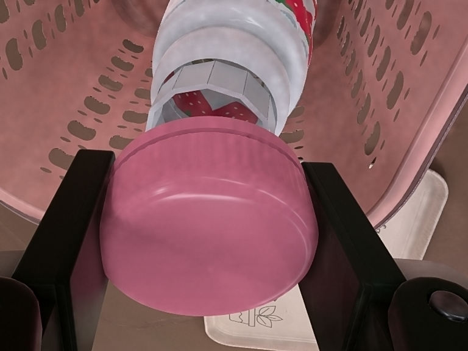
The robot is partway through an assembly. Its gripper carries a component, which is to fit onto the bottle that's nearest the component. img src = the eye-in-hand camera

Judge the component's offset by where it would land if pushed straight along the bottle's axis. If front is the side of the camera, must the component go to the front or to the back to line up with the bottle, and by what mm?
To the back, 6.8 mm.
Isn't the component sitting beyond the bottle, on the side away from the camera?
No
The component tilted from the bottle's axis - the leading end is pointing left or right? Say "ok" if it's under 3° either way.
left
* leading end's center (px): [208, 198]
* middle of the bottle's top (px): [208, 143]
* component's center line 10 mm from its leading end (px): [209, 235]
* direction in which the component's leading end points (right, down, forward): [-0.06, -0.67, 0.74]
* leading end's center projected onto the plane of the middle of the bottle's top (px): [225, 125]
